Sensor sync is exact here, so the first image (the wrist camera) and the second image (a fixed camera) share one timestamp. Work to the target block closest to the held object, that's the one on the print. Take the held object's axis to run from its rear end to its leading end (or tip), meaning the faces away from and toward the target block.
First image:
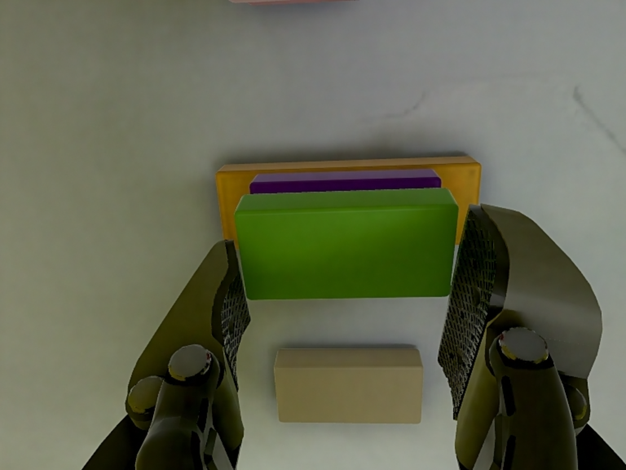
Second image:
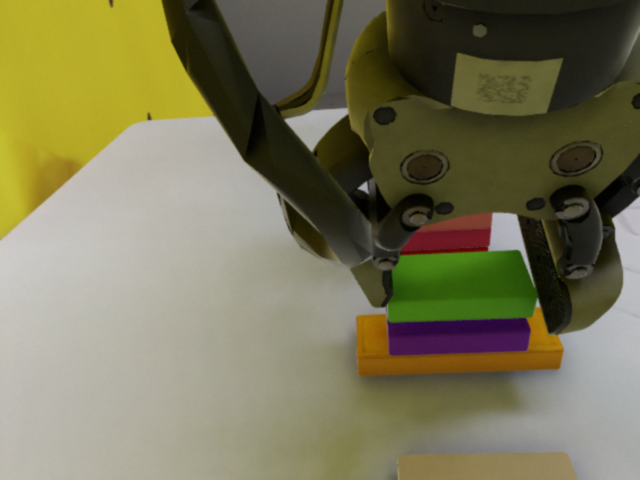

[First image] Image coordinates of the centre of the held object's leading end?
(344, 235)
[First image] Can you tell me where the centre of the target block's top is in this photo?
(344, 225)
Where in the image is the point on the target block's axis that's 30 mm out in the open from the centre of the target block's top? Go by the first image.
(345, 265)
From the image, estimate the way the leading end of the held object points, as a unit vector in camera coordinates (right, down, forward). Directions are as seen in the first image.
[0.05, -0.47, 0.88]
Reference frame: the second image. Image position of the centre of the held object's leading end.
(454, 296)
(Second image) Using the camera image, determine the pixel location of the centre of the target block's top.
(453, 310)
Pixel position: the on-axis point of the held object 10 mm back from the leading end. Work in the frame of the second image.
(456, 279)
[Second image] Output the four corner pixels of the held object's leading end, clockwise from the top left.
(383, 275), (516, 270), (534, 318), (387, 323)
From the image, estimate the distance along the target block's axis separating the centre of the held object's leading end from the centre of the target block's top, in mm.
8.2 mm
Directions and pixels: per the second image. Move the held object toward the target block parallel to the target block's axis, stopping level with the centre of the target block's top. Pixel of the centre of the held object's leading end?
(453, 310)
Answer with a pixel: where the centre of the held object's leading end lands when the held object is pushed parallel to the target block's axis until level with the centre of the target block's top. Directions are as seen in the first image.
(344, 225)
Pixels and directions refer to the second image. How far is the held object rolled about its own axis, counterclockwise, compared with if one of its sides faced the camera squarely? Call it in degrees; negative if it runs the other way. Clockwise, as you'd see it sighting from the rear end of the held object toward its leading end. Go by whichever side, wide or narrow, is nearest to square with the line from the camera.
12
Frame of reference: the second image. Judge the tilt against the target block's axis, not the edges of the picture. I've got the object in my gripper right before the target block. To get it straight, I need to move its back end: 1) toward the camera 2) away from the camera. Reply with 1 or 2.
2
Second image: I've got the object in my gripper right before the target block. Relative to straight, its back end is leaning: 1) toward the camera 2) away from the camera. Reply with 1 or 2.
1
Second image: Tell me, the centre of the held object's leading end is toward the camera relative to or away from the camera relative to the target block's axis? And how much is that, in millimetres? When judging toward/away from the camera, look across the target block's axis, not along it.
toward, 0.2 mm
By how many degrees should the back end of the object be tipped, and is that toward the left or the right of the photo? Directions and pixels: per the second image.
2°, toward the left.
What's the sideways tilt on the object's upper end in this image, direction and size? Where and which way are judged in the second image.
Right, 2°
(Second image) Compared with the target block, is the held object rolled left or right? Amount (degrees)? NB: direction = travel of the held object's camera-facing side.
0°
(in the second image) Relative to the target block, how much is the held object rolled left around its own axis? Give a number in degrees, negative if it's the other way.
0
